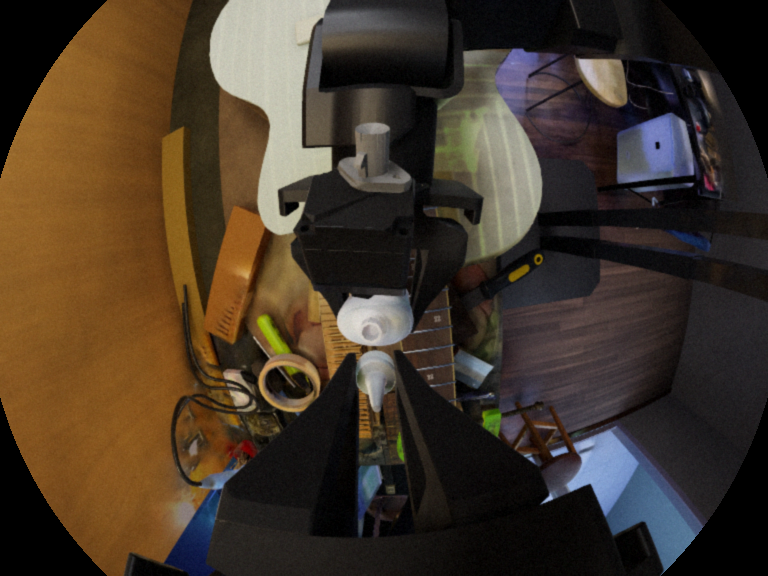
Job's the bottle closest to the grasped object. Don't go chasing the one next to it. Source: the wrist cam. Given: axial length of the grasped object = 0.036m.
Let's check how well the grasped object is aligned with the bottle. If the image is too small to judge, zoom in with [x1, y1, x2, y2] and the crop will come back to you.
[300, 280, 460, 440]
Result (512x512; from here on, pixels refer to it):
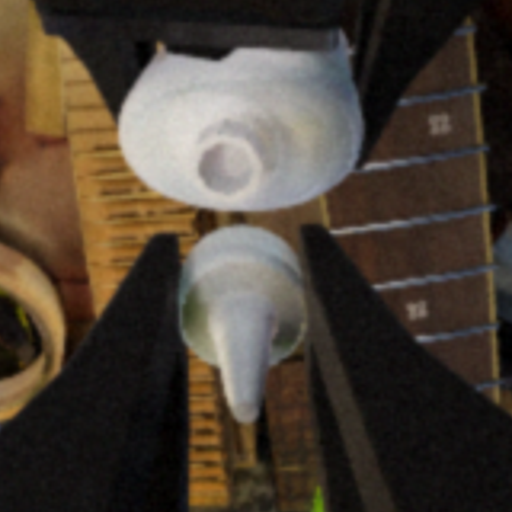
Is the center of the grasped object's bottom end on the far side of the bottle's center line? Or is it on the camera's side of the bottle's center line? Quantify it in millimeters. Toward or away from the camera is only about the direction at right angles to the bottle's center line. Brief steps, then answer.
Leading end at [241, 284], bottle at [225, 168]
Gap along the axis ≈ 31.4 mm
Pushed straight on, it lands at [256, 192]
Its miss has a component of 17.1 px away from the camera
Scale that way ≈ 5.61 px/mm
Offset = 17.1 / 5.61 = 3.0 mm
Answer: 3.0 mm to the far side
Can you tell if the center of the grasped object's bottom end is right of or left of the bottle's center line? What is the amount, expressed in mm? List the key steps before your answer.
Leading end at [241, 284], bottle at [225, 168]
Gap along the axis ≈ 31.4 mm
Pushed straight on, it lands at [256, 192]
Its miss has a component of 35.4 px right
Scale that way ≈ 6.11 px/mm
Offset = 35.4 / 6.11 = 5.8 mm
Answer: 5.8 mm right
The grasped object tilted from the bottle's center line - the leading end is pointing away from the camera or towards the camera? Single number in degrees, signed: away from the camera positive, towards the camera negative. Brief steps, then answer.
If it were straight, the grasped object would be seen about 29° from end-on
It's seen about 20° from end-on
Its tail end leans 29 - 20 = 9° towards the camera, so its leading end points away from the camera
Answer: +9
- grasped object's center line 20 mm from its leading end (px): [243, 346]
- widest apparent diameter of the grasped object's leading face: 125 px
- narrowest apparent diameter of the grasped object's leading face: 114 px
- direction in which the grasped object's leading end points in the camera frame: [-0.04, -0.06, 1.00]
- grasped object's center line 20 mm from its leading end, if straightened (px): [228, 369]
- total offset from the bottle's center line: 6.5 mm
